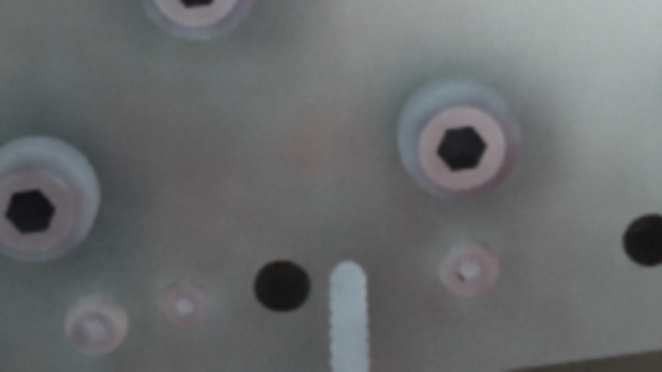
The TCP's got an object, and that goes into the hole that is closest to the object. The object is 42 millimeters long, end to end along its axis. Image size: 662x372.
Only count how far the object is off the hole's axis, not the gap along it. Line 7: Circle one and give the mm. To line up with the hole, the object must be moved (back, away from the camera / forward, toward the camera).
Back, away from the camera, 12.5 mm
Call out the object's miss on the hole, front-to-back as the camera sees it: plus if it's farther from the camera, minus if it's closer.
-12.5 mm
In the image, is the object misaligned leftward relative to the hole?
No
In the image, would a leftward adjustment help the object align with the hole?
Yes
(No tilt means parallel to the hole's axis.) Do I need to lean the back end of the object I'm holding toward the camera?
Yes.
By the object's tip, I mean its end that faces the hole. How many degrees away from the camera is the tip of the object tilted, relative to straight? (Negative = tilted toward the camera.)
-11°
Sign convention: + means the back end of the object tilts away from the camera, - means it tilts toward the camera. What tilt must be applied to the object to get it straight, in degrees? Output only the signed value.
-11
